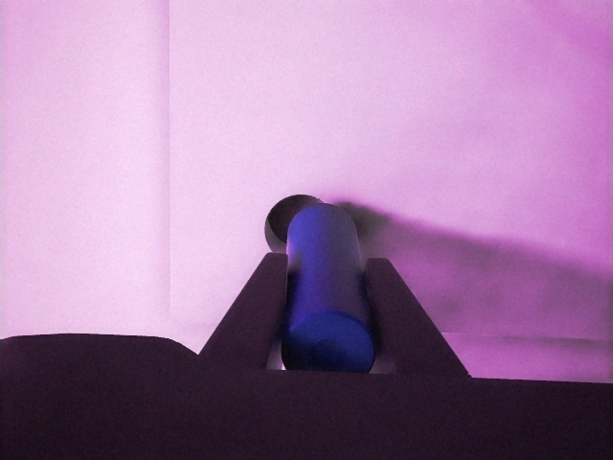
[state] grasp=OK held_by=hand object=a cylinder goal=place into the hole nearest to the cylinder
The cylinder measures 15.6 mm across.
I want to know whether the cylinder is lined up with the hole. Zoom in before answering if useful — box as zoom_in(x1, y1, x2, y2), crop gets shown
zoom_in(210, 130, 470, 390)
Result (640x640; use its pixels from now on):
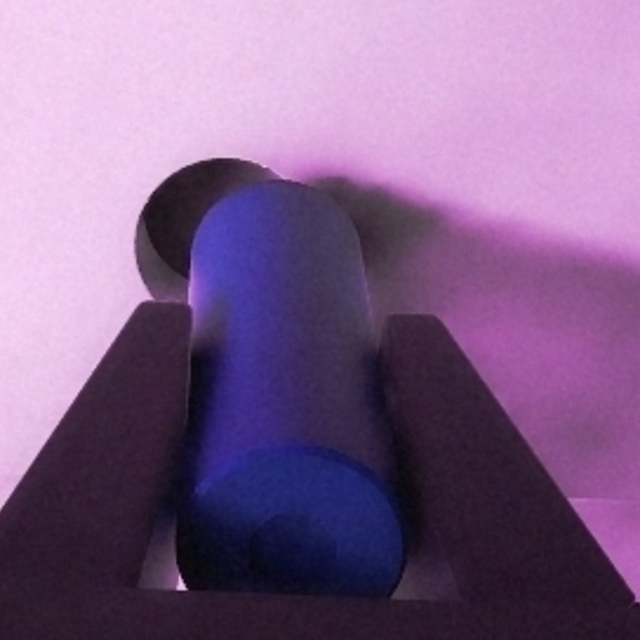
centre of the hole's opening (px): (225,246)
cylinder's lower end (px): (275,257)
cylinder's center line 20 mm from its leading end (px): (281,354)
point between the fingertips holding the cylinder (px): (269,354)
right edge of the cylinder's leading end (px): (360,254)
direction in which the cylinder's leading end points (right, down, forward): [0.00, -0.39, 0.92]
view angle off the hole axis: 16°
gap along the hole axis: 5 mm
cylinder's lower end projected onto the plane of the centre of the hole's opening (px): (274,243)
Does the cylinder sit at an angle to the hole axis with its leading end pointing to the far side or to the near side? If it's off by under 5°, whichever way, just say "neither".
near side
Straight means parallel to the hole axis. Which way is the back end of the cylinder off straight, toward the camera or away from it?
Away from the camera, by 7°.
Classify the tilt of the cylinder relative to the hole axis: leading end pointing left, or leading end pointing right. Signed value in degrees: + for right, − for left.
0
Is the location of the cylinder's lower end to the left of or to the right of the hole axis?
right
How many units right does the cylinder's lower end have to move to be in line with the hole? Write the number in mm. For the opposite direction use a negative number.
-5
